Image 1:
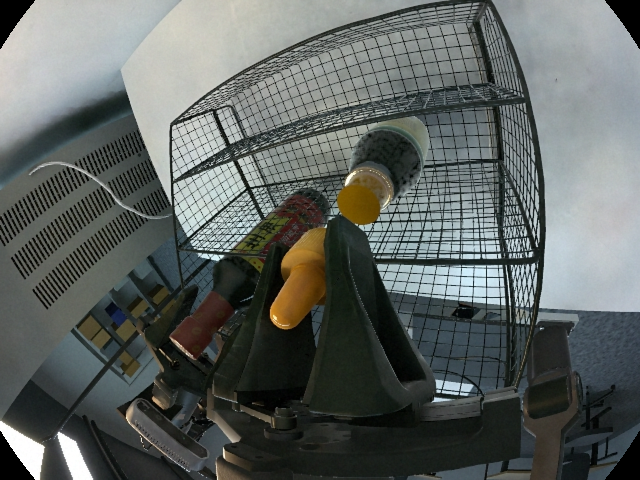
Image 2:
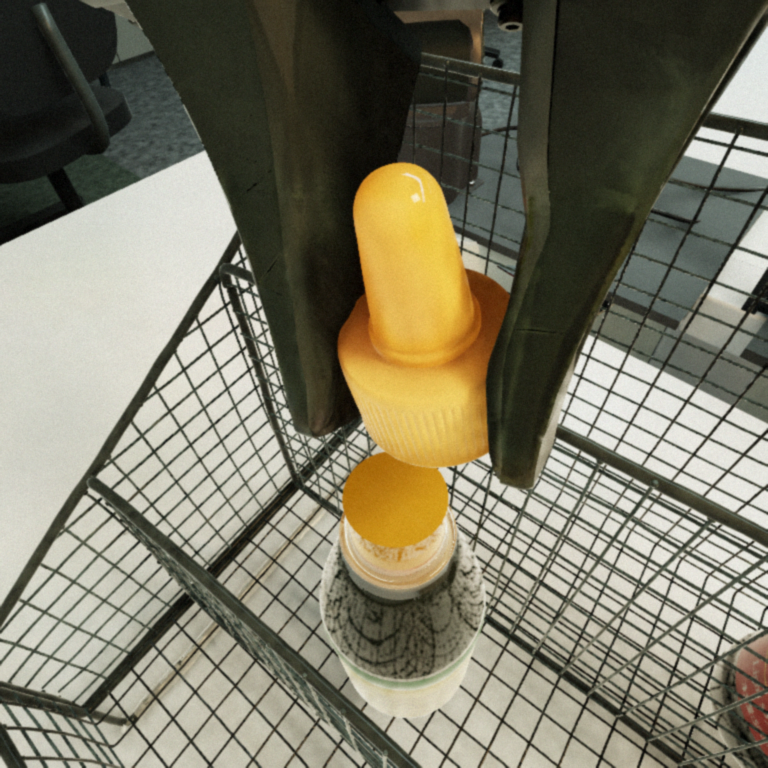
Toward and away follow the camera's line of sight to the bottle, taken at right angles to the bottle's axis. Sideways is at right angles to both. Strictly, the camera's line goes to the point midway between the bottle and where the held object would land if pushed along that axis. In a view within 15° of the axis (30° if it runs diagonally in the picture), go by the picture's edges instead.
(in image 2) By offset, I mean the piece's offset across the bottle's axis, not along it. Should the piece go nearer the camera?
Yes
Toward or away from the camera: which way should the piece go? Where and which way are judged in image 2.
Toward the camera
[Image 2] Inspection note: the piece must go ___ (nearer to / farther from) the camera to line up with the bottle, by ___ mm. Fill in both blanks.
Nearer to, 3.3 mm
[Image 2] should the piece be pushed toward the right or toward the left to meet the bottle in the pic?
toward the left
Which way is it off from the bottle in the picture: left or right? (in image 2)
Right
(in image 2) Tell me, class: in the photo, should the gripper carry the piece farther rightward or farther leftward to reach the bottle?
It should carry it farther leftward.
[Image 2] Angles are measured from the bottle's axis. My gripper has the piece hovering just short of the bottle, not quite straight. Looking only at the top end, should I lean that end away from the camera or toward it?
Away from the camera.
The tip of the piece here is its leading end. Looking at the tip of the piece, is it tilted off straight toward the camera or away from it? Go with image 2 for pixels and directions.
Away
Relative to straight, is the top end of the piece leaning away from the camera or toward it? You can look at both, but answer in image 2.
It leans 3 degrees toward the camera.
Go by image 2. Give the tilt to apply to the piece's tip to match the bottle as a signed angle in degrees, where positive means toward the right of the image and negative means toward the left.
-9°
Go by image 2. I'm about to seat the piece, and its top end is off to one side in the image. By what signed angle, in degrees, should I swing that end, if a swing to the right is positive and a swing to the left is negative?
9°
